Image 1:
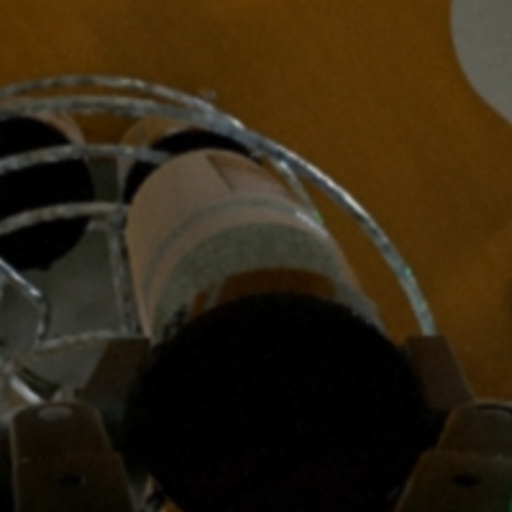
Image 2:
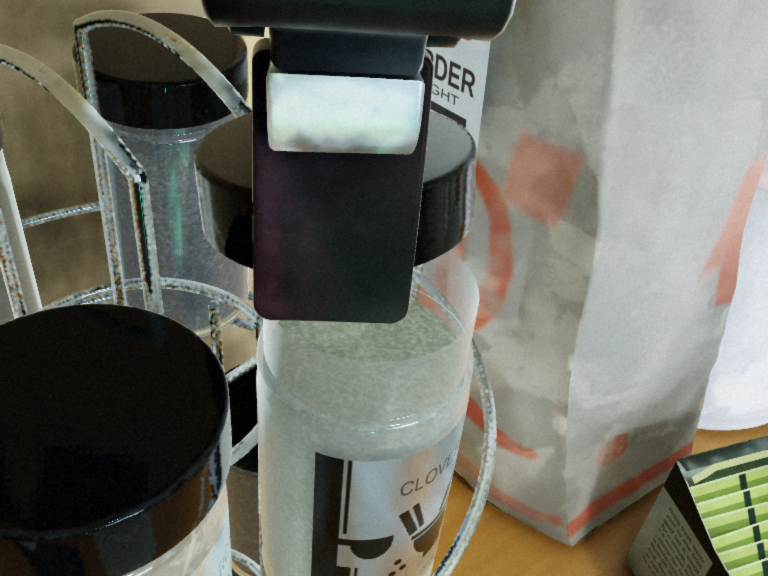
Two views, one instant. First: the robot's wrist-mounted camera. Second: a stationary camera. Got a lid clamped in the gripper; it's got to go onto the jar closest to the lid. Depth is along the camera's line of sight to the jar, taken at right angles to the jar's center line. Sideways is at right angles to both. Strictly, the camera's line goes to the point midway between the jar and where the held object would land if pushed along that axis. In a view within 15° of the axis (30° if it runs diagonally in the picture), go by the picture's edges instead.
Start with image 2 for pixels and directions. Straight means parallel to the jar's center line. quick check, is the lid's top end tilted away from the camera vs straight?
yes
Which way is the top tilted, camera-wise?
Away from the camera.
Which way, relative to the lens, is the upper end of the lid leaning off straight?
Away from the lens
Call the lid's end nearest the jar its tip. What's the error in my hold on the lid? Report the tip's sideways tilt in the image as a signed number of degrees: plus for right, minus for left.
6°
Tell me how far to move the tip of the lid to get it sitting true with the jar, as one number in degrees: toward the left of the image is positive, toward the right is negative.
6°
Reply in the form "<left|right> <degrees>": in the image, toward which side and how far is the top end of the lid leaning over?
left 6
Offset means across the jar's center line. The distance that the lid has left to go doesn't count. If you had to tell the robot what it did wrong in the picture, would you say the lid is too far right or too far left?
I'd say it's too far left.
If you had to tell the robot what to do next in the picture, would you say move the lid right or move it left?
I'd say move it right.
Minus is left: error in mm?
-6.8 mm
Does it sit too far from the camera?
No.
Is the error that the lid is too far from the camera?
No
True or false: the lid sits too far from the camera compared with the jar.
False
